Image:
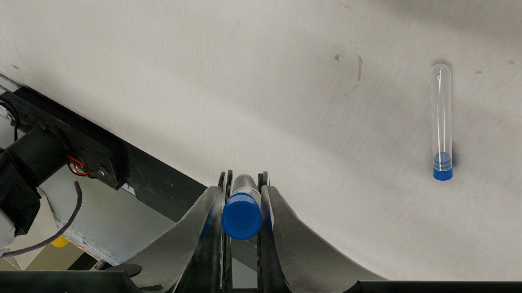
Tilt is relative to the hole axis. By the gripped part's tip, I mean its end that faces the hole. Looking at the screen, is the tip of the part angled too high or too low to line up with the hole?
Too high
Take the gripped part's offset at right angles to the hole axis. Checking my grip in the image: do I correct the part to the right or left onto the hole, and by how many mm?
Right, 2 mm
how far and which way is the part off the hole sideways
2 mm left
